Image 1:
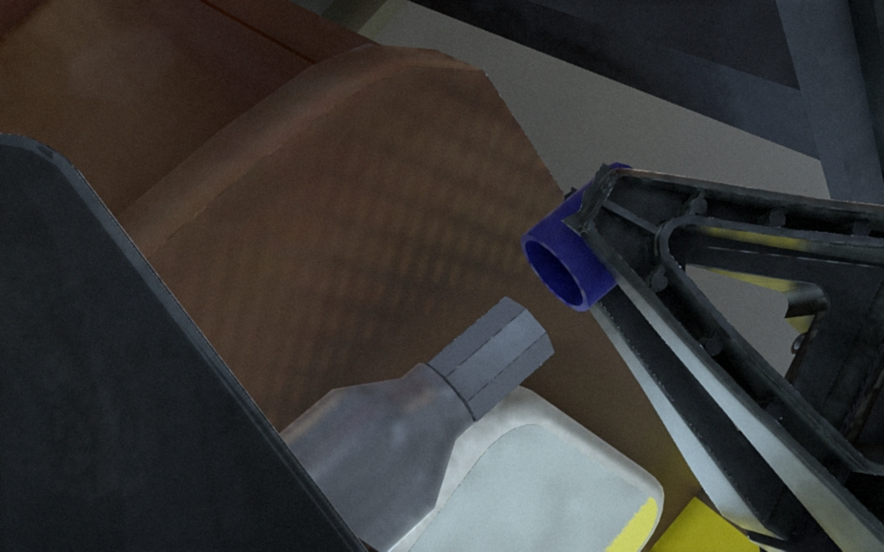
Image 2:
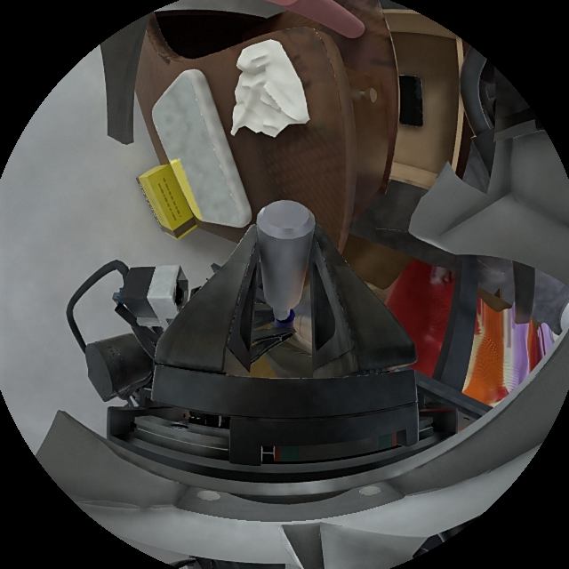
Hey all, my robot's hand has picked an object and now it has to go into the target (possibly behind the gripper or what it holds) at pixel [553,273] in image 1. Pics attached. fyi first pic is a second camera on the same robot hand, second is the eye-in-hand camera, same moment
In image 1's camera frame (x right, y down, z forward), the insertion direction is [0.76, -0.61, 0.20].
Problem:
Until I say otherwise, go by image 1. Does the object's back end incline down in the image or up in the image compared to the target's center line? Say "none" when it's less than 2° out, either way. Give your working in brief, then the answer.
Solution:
Leading end at (526, 327)
30 mm back along its center line: (397, 440)
If it were straight, that would be at (393, 437)
The difference has a component of 3.8 px down in the image
At about 6.01 px/mm, that's 3.8 / 6.01 = 0.6 mm
Its back end leans asin(0.6 / 30) = 1° that way, so its leading end points up in the image
Final answer: none

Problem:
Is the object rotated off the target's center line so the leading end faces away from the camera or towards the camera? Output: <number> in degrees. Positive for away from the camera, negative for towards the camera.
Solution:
4

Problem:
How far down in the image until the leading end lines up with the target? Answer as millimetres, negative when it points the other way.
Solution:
-4.3

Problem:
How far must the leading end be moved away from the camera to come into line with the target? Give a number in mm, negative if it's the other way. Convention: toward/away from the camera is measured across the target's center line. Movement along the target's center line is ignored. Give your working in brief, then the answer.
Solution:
Image 1: leading end at (526, 327), target at (553, 273)
Image 2: leading end at (281, 312), target at (285, 315)
Let g be the gap along the axis, d the offset away from image 1's camera, and s the offset downward in image 1
s ≈ 4.3 mm
In image 1 it looks 9.7 mm out along the axis: 0.95 g + 0.3 d = 9.7
In image 2 it looks 1.5 mm out along the axis: 0.47 g + 0.85 d - 0.24 s = 1.5
Solving: g = 11.2 mm, d = -3.2 mm
Final answer: 3.2
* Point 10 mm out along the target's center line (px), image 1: (512, 307)
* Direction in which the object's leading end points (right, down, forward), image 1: [0.74, -0.61, 0.28]
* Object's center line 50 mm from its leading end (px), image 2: (282, 280)
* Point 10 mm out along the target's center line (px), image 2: (285, 309)
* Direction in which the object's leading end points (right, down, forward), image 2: [-0.03, 0.53, 0.85]
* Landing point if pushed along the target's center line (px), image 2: (281, 319)
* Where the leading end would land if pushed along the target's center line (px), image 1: (573, 287)
